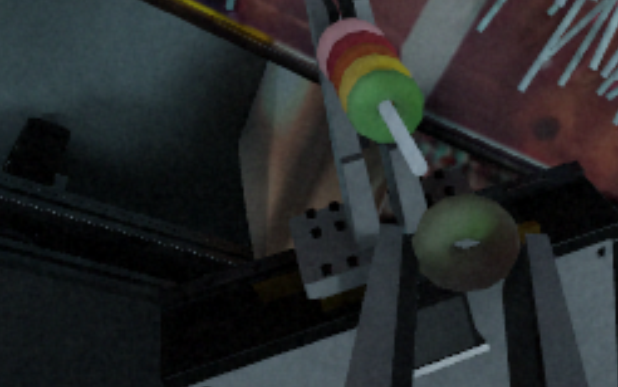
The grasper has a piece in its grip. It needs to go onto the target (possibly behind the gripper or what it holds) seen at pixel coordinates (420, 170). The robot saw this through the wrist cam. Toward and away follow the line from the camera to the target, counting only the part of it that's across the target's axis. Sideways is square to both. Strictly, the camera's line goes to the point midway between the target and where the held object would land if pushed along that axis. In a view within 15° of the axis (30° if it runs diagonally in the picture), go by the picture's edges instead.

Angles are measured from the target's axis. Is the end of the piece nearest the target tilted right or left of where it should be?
right
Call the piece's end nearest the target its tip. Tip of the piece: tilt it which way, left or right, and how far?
17° to the left
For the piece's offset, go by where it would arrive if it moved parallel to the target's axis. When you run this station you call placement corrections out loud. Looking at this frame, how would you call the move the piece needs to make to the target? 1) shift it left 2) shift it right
1
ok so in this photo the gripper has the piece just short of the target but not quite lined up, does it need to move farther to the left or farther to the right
farther to the left
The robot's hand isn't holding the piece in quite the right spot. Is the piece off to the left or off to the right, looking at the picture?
It's off to the right.
